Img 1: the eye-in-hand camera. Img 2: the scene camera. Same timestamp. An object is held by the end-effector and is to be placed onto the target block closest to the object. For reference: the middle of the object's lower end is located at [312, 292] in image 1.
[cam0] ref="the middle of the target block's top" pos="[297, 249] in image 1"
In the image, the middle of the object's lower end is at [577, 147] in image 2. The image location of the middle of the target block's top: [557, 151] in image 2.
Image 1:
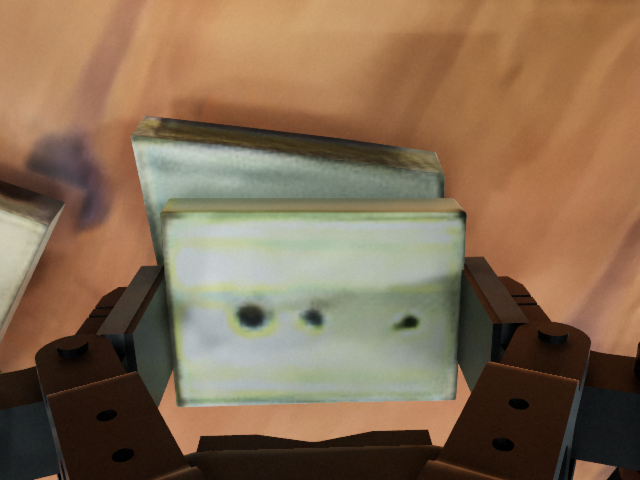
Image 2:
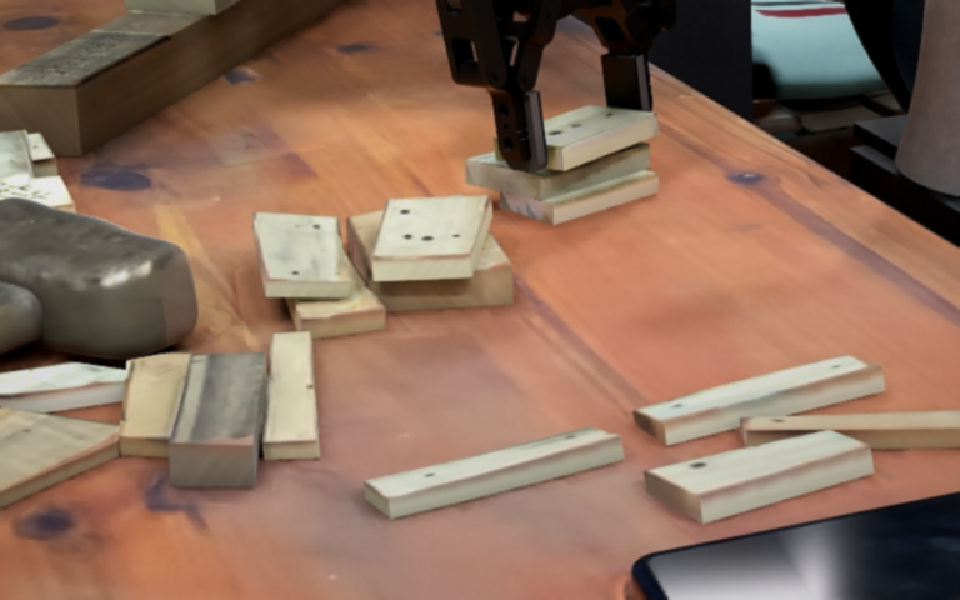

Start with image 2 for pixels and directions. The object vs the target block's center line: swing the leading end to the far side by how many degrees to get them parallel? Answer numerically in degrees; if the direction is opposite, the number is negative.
2.4
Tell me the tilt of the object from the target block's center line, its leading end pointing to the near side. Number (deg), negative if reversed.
2.4
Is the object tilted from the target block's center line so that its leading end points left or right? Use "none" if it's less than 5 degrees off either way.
none
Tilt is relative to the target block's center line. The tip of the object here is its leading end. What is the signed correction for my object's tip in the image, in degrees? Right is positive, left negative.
-3.9°
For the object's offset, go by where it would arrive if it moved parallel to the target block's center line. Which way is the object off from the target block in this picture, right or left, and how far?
Right, 9.5 mm
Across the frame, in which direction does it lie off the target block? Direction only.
right
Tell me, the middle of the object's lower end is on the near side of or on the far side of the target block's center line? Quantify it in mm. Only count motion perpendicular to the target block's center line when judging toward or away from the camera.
near side, 4.8 mm
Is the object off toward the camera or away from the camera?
toward the camera
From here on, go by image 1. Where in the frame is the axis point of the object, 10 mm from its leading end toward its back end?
[312, 311]
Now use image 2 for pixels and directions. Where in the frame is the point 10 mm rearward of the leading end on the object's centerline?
[574, 127]
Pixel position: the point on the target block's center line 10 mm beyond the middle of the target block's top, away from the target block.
[556, 130]
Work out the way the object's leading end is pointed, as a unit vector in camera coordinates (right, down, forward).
[0.13, 0.94, 0.31]
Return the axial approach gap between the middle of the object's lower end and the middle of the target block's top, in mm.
2.5 mm
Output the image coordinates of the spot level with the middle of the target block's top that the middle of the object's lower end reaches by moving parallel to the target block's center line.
[577, 153]
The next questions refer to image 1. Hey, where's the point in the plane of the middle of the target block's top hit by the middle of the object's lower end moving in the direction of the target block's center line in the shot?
[312, 287]
